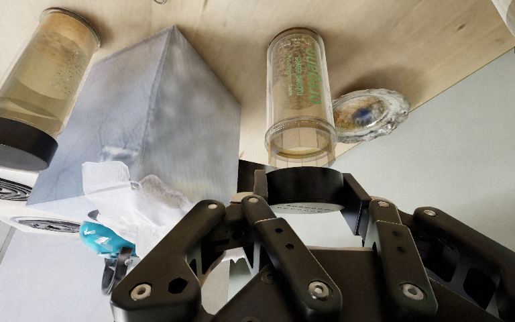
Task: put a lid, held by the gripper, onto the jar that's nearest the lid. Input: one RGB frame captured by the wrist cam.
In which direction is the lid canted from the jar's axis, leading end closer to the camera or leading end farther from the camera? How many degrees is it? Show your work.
If it were straight, the lid would be seen about 67° from end-on
It's seen about 75° from end-on
Its rear end leans 75 - 67 = 8° farther from the camera, so its leading end points closer to the camera
Final answer: 8° closer
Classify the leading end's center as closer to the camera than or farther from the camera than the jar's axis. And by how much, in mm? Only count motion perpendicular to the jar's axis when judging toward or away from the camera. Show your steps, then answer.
Leading end at x=301, y=177, jar at x=301, y=162
Gap along the axis ≈ 11.3 mm
Pushed straight on, it lands at x=300, y=161
Its miss has a component of 0.2 px closer to the camera
Scale that way ≈ 0.67 px/mm
Offset = 0.2 / 0.67 = 0.3 mm
Final answer: 0.3 mm closer
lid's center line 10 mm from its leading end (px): x=302, y=193
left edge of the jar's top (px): x=268, y=163
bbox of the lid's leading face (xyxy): [262, 166, 342, 186]
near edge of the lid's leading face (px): x=300, y=166
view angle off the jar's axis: 64°
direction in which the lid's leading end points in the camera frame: [0.01, -0.95, 0.32]
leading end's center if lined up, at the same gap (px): x=302, y=178
